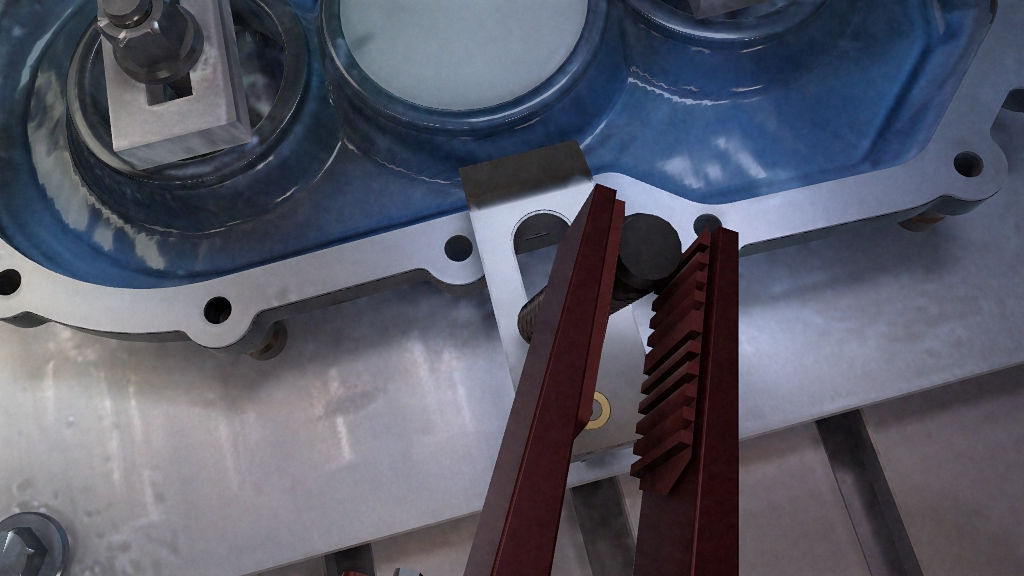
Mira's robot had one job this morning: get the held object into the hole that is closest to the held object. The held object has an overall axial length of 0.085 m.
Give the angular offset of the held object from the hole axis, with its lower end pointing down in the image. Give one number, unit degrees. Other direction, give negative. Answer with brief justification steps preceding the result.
Lower end at (542, 323)
50 mm back along its center line: (594, 286)
If it were straight, that would be at (539, 269)
The difference has a component of 15.4 px down in the image
At about 4.23 px/mm, that's 15.4 / 4.23 = 3.6 mm
Its rear end leans asin(3.6 / 50) = 4° that way, so its lower end points up in the image
Answer: -4
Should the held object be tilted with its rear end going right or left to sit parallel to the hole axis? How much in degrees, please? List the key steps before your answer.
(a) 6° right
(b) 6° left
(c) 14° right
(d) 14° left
Lower end at (542, 323)
50 mm back along its center line: (594, 286)
If it were straight, that would be at (539, 269)
The difference has a component of 54.3 px right
At about 4.44 px/mm, that's 54.3 / 4.44 = 12.2 mm
Its rear end leans asin(12.2 / 50) = 14° that way, so its lower end points left
Answer: d
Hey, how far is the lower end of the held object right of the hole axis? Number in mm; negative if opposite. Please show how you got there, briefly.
Lower end at (542, 323), hole at (557, 287)
Gap along the axis ≈ 7.6 mm
Pushed straight in, it lands at (542, 329)
Its miss has a component of 14.7 px left
Scale that way ≈ 3.37 px/mm
Offset = 14.7 / 3.37 = 4.4 mm
Answer: -4.4
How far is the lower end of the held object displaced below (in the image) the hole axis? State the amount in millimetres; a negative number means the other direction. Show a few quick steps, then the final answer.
Lower end at (542, 323), hole at (557, 287)
Gap along the axis ≈ 7.6 mm
Pushed straight in, it lands at (542, 329)
Its miss has a component of 41.2 px down in the image
Scale that way ≈ 3.25 px/mm
Offset = 41.2 / 3.25 = 12.7 mm
Answer: 12.7
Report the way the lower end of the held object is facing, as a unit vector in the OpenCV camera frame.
[-0.20, 0.21, 0.96]
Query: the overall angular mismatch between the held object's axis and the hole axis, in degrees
15
